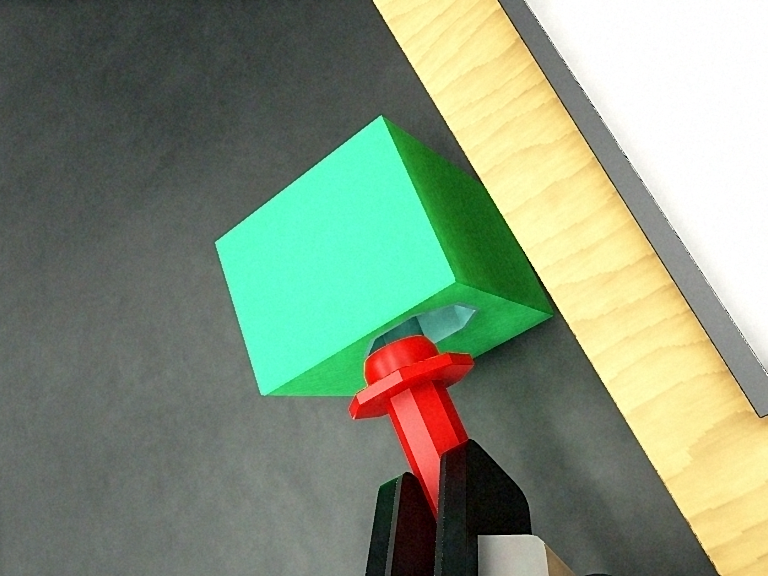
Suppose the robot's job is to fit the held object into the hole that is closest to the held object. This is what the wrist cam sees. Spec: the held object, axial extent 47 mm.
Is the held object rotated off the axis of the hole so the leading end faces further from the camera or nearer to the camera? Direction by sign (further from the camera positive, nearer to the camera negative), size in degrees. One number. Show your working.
If it were straight, the held object would be seen about 74° from end-on
It's seen about 75° from end-on
Its back end leans 75 - 74 = 1° further from the camera, so its leading end points nearer to the camera
=> -1
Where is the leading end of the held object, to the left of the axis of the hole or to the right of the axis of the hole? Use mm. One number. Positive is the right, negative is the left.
-7.7
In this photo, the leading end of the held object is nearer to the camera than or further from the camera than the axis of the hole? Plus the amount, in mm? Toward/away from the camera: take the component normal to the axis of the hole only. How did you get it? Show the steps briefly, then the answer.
Leading end at (395, 350), hole at (421, 333)
Gap along the axis ≈ 10.1 mm
Pushed straight in, it lands at (380, 312)
Its miss has a component of 34.5 px nearer to the camera
Scale that way ≈ 1.21 px/mm
Offset = 34.5 / 1.21 = 28.5 mm
=> nearer, 28.5 mm
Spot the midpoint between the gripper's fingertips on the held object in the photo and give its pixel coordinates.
(454, 488)
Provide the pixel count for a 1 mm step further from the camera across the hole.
1.0
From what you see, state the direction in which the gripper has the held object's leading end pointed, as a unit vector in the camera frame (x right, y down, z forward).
[-0.38, -0.86, 0.34]
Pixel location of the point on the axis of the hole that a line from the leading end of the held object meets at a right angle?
(435, 366)
